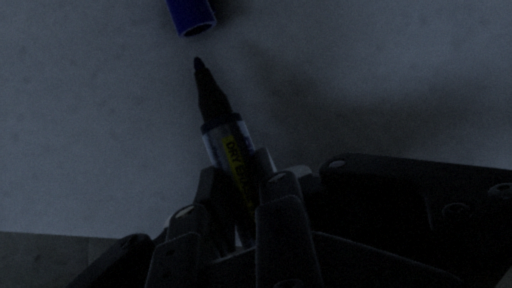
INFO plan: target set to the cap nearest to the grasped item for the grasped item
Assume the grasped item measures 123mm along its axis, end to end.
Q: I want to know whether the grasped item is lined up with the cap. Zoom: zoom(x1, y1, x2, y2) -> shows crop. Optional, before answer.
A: zoom(120, 10, 240, 130)
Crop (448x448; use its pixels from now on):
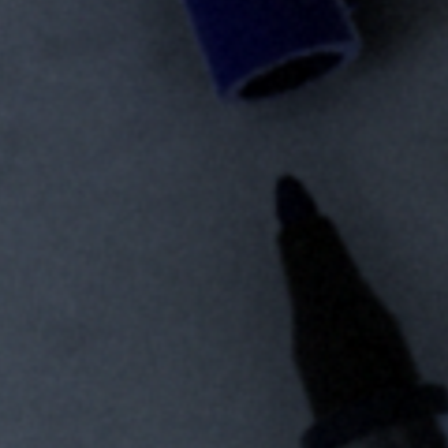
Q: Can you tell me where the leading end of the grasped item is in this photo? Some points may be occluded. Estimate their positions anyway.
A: [283, 175]
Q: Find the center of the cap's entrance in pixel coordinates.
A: [290, 75]
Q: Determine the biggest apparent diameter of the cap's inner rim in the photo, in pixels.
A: 112 px
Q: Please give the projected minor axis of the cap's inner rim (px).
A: 28 px
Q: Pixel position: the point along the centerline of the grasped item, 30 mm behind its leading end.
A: [373, 413]
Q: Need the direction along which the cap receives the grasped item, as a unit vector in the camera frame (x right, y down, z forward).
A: [-0.37, -0.93, -0.06]
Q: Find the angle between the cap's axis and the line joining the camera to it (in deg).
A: 76°
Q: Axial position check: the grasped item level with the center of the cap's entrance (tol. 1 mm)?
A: no
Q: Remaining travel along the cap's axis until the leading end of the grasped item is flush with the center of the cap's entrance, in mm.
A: 13 mm
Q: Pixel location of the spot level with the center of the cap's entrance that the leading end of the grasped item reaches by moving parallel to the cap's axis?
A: [241, 71]
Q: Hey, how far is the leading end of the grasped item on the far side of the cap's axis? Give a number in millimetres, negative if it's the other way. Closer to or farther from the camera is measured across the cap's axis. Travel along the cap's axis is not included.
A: -10
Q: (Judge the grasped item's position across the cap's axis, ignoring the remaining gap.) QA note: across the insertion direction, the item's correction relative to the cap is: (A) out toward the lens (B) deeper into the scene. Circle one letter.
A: B
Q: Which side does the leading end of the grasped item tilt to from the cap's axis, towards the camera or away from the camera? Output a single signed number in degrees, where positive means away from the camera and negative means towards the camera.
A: 13
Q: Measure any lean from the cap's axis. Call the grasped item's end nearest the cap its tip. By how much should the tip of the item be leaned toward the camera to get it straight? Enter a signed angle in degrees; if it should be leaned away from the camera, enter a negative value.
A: 13°
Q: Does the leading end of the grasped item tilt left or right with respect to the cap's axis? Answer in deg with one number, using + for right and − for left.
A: 1
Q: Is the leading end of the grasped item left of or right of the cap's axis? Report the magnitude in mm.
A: left, 5 mm
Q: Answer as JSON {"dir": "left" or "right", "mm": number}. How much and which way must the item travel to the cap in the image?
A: {"dir": "right", "mm": 5}
